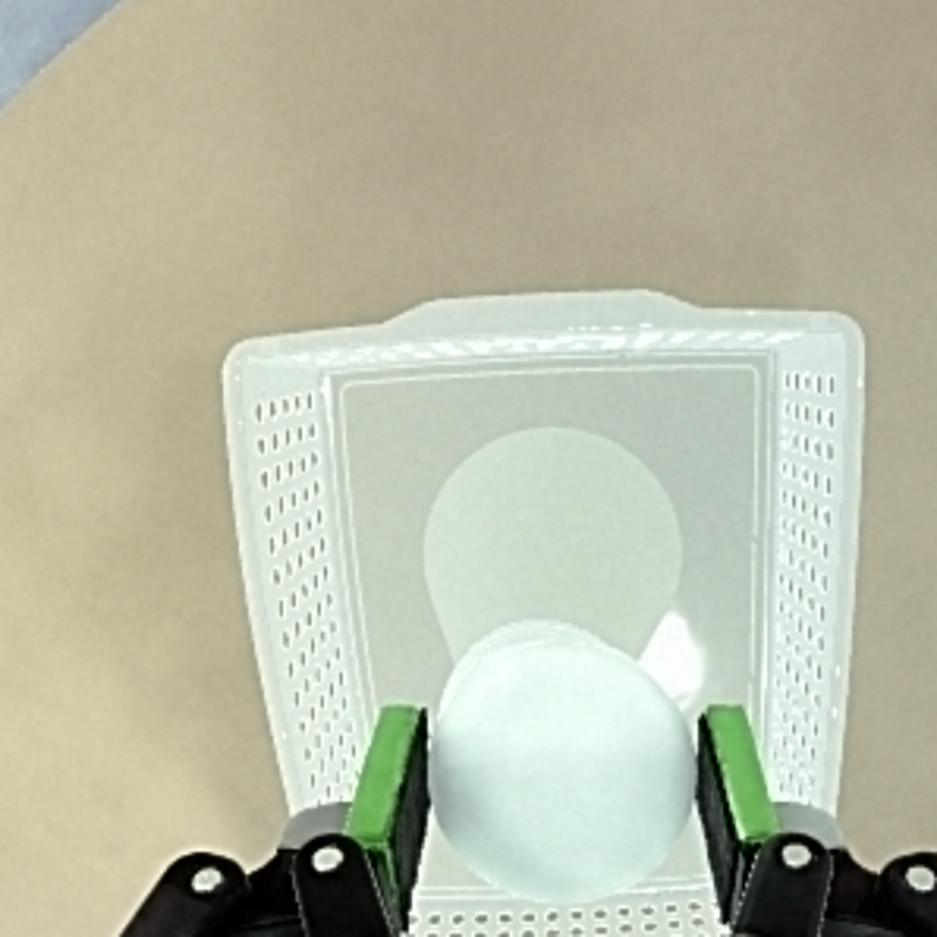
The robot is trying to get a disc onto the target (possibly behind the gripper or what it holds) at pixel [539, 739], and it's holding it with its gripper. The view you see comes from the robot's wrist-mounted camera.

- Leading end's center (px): [562, 764]
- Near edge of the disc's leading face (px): [568, 637]
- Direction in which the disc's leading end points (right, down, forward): [-0.07, 0.00, 1.00]
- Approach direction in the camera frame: [-0.06, -0.30, 0.95]
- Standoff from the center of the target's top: 0.0101 m
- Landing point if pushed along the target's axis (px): [562, 742]
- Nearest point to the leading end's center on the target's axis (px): [538, 762]

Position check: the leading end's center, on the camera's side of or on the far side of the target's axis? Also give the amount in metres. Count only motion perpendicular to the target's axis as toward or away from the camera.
0.0004 m to the far side

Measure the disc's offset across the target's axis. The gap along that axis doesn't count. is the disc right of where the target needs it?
yes

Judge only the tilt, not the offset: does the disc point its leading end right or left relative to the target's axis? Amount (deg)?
1° right

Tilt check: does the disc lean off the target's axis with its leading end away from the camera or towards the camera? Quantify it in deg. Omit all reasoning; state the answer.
17° away
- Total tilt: 18°
